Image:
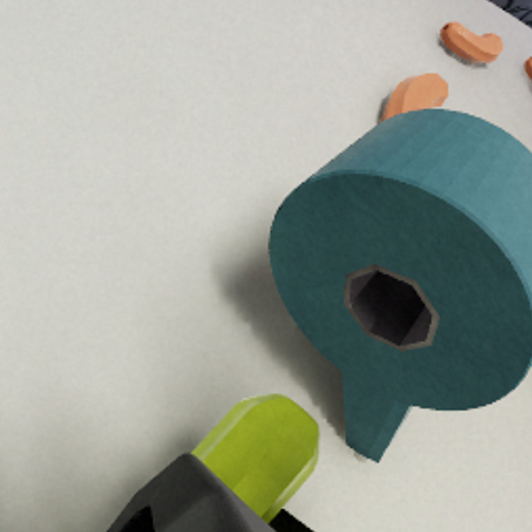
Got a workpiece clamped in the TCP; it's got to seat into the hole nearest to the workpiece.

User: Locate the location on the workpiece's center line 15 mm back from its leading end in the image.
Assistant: (246, 469)
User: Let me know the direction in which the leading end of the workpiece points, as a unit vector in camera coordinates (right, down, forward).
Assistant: [0.64, -0.69, 0.35]
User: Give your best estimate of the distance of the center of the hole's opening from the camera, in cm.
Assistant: 10.4 cm
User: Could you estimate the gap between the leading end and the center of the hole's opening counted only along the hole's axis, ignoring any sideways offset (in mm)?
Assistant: 29 mm
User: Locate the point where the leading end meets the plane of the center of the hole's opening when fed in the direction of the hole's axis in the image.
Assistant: (372, 314)
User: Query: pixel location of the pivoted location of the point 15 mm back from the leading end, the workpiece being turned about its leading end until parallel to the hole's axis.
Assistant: (250, 469)
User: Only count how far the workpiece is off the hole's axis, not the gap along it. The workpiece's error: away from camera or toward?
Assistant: Away from the camera.
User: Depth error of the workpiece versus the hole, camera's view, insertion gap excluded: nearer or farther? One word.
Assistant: farther
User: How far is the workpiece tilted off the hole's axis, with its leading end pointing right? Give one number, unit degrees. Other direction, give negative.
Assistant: 2
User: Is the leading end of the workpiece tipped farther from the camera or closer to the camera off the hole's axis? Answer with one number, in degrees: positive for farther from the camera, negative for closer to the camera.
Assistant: -15
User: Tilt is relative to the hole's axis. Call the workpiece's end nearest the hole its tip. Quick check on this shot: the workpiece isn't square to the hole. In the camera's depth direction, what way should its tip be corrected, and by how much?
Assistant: Away from the camera, 15°
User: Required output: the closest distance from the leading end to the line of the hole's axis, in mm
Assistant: 5 mm
